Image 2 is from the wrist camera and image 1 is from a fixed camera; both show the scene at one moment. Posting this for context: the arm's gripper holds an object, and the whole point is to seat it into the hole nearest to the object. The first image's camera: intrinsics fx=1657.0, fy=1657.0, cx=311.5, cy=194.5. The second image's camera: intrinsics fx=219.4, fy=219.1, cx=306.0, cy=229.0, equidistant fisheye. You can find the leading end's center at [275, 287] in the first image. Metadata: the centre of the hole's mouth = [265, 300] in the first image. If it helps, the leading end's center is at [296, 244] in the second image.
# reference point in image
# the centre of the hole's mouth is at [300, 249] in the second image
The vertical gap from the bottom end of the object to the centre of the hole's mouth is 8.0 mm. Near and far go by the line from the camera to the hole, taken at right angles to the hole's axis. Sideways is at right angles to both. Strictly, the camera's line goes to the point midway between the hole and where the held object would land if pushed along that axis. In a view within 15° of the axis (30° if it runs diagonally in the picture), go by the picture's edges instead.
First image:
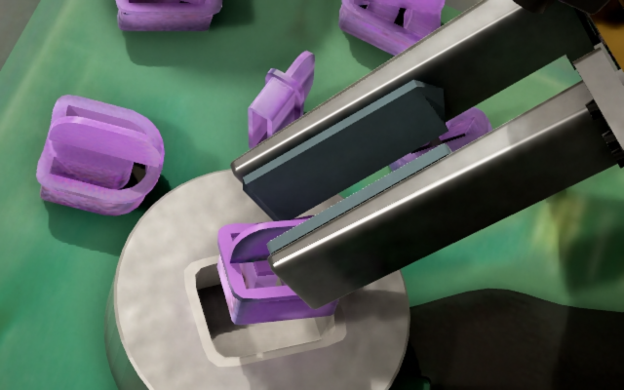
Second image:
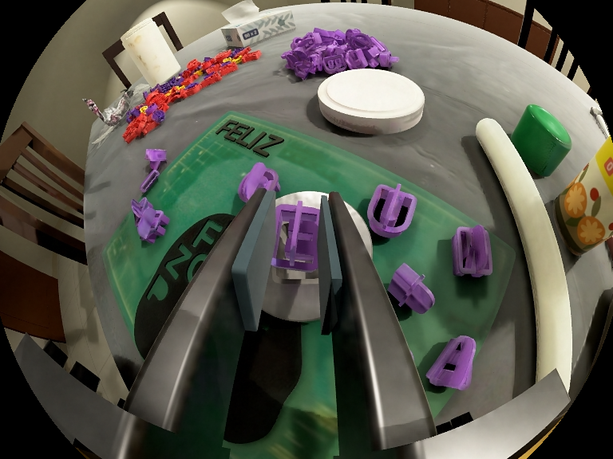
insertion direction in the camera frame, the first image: [-0.22, 0.44, 0.87]
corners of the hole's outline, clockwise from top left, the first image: [189, 266], [310, 243], [340, 335], [217, 361]
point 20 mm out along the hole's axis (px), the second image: [290, 231]

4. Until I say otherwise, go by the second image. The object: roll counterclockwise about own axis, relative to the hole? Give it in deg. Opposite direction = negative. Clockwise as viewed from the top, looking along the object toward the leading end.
-5
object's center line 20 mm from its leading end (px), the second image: [296, 227]

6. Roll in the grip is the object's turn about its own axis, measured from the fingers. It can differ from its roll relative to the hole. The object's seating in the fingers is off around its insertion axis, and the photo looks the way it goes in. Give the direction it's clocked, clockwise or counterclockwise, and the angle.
clockwise, 4°

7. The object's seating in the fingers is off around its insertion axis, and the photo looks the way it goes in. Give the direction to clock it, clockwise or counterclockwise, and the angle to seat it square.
counterclockwise, 4°

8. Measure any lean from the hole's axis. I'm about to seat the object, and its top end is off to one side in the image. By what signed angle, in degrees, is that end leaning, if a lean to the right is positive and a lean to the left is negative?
10°

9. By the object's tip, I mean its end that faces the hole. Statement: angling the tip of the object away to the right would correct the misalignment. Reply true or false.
true

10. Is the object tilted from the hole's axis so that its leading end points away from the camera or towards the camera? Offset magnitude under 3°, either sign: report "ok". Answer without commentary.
away
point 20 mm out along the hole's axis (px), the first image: [283, 265]
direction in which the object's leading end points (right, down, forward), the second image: [-0.05, 0.39, 0.92]
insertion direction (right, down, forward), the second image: [0.19, 0.43, 0.88]
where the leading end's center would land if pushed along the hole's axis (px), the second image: [299, 250]
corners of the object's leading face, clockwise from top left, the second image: [280, 218], [318, 223], [313, 272], [271, 267]
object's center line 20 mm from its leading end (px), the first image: [291, 231]
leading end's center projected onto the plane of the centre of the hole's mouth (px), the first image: [268, 301]

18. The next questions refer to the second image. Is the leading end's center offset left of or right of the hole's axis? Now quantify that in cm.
left, 0.06 cm

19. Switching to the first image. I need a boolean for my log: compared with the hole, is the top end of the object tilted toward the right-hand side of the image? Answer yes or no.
no

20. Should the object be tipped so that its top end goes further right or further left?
right
